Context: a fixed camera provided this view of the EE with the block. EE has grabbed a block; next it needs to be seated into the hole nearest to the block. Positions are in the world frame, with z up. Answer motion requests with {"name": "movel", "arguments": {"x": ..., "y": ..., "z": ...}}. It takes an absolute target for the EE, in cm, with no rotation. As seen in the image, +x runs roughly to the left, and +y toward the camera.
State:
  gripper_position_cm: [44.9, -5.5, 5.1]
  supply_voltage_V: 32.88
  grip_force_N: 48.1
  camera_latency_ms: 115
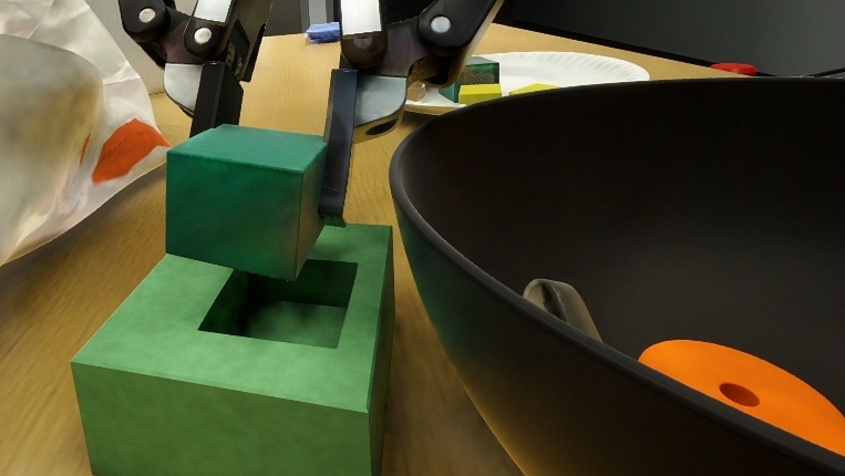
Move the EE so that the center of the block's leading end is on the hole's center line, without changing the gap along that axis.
{"name": "movel", "arguments": {"x": 44.2, "y": -5.7, "z": 5.1}}
